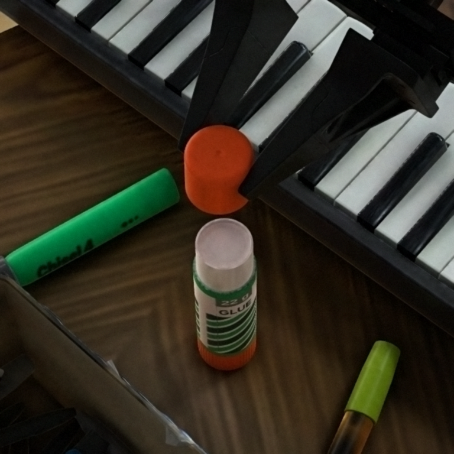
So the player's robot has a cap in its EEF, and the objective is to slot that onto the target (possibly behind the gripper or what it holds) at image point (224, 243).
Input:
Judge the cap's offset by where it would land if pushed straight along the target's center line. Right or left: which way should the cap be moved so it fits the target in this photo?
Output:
right
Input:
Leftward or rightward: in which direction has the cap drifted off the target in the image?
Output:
Leftward
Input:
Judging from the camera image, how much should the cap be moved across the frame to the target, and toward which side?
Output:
1.2 mm toward the right
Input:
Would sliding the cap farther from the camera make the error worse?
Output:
Yes
